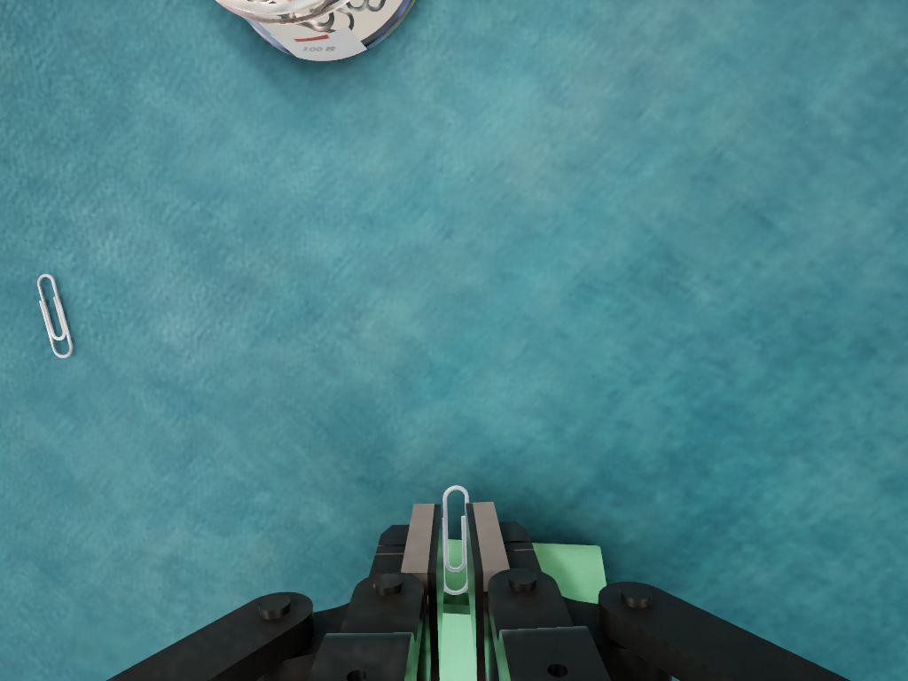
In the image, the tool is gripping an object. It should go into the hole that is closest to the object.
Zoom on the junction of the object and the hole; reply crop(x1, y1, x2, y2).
crop(390, 480, 560, 650)
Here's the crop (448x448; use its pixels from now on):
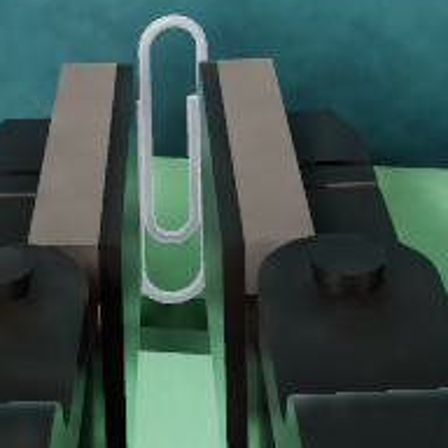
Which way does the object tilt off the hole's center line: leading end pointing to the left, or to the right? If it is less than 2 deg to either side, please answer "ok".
ok
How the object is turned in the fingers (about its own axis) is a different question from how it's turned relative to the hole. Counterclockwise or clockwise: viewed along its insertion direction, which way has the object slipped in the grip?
It has slipped counterclockwise in the grip.
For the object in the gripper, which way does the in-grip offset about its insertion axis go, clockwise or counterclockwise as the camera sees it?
counterclockwise
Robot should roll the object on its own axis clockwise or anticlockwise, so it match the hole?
clockwise
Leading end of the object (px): (174, 302)
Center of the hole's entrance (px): (176, 312)
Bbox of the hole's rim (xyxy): [107, 293, 244, 332]
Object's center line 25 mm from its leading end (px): (167, 46)
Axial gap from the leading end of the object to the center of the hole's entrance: 0.9 mm
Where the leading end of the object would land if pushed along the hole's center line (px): (174, 311)
